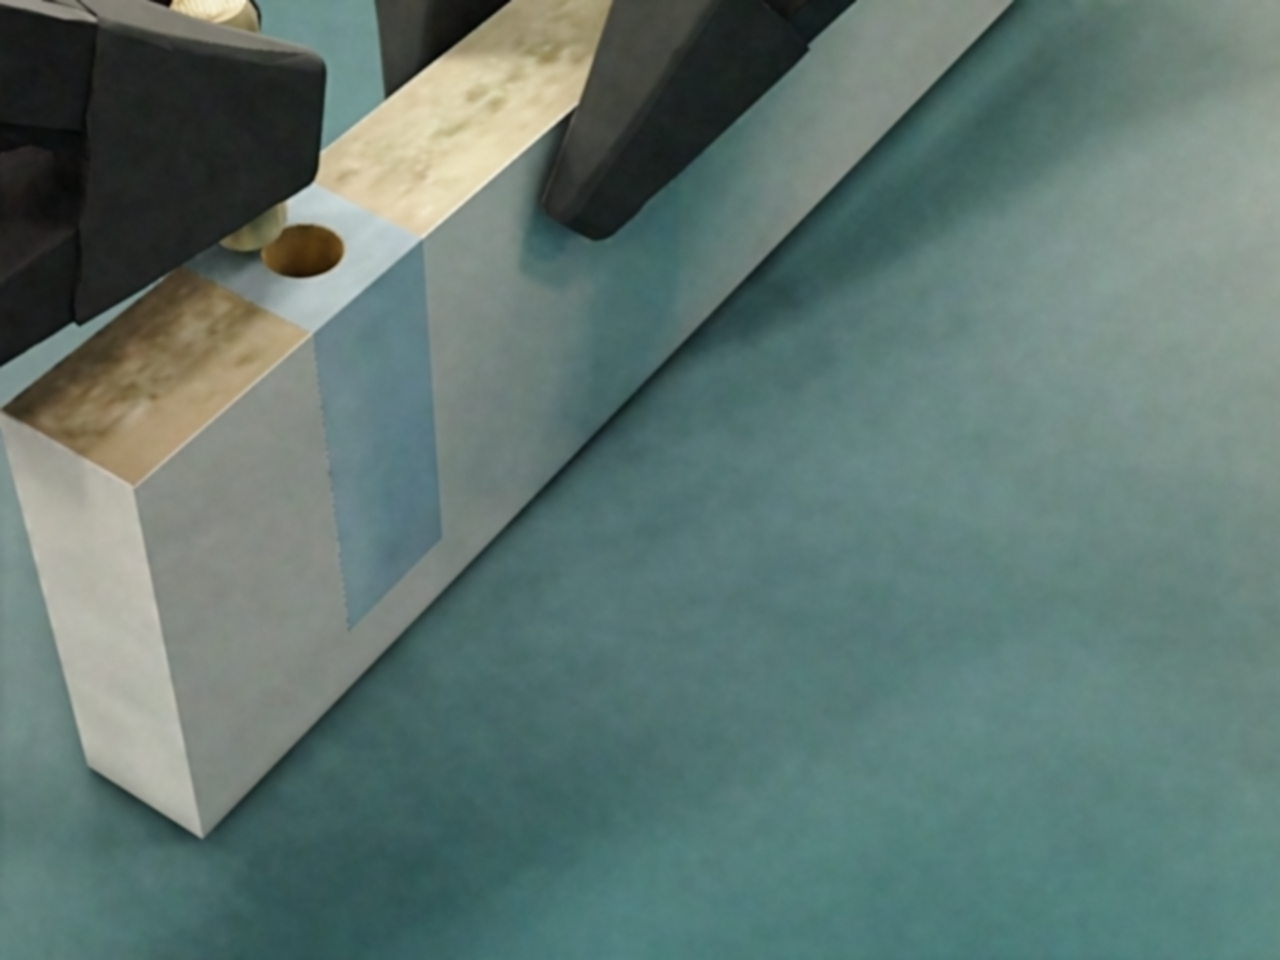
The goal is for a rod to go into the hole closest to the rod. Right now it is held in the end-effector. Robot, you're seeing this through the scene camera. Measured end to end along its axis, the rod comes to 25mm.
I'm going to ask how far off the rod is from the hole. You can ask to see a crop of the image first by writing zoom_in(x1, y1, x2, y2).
zoom_in(30, 0, 480, 450)
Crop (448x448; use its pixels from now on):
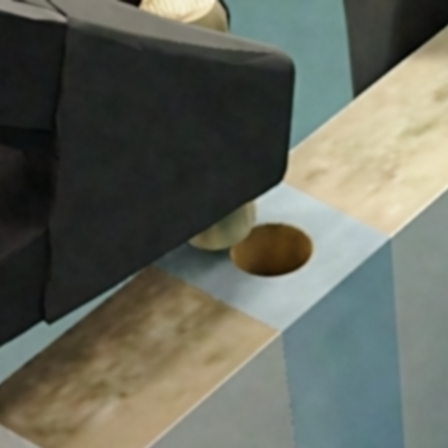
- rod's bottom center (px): x=217, y=229
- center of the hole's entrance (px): x=271, y=249
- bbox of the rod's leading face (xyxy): [176, 204, 258, 254]
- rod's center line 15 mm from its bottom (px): x=194, y=97
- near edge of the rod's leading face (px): x=219, y=254
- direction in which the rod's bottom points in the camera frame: [0.02, 0.72, 0.69]
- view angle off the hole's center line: 50 degrees
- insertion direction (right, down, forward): [-0.05, 0.69, 0.73]
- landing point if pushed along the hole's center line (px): x=219, y=241
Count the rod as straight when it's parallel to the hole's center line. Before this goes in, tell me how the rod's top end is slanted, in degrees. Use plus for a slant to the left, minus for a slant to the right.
+3°
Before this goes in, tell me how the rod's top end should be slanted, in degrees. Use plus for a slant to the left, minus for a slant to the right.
-3°
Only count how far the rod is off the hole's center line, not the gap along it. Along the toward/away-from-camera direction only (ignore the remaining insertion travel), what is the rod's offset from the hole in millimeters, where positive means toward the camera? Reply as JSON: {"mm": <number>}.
{"mm": -2}
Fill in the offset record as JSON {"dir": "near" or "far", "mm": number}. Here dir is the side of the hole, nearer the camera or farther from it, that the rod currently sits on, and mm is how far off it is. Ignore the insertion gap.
{"dir": "far", "mm": 2}
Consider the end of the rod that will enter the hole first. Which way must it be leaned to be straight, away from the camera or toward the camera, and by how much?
Away from the camera, 3°
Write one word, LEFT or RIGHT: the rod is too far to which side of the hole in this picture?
LEFT
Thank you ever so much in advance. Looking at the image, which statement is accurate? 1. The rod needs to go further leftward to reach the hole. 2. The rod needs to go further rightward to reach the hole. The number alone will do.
2
